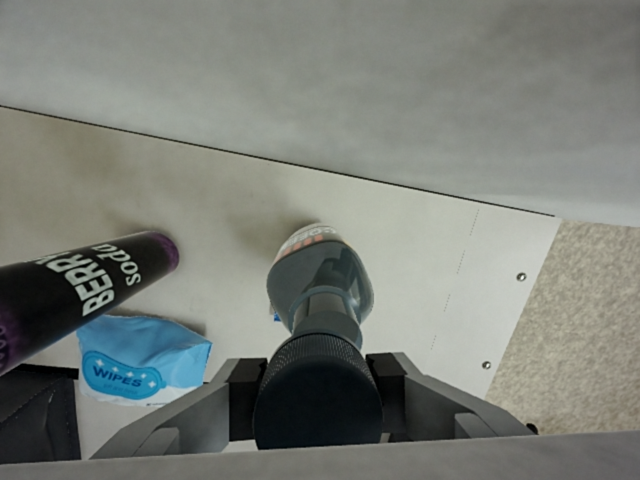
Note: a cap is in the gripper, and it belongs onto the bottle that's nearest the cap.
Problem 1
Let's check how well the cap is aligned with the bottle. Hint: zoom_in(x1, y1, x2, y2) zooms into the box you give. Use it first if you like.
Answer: zoom_in(190, 220, 450, 480)
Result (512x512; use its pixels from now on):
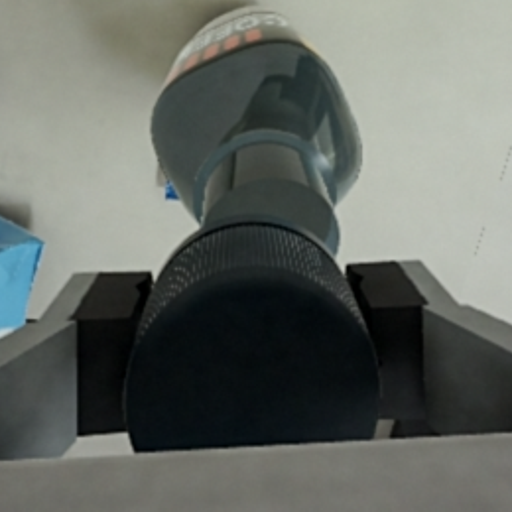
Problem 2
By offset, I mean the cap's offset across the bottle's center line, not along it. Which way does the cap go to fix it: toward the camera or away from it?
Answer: Toward the camera, 1.9 mm.
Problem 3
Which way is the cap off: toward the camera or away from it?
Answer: Away from the camera, 1.9 mm.
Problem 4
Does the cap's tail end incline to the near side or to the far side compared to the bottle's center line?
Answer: near side
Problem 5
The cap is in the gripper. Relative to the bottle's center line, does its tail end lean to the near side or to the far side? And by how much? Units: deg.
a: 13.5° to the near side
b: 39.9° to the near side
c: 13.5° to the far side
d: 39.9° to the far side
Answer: a
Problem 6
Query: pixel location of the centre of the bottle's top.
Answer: (270, 241)
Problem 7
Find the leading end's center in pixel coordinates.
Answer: (250, 316)
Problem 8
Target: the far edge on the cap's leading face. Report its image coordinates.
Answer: (258, 419)
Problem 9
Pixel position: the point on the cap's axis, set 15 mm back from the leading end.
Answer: (253, 381)
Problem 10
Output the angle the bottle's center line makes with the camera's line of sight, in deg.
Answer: 39.5°
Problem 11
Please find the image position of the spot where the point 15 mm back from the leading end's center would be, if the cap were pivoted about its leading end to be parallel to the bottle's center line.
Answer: (253, 402)
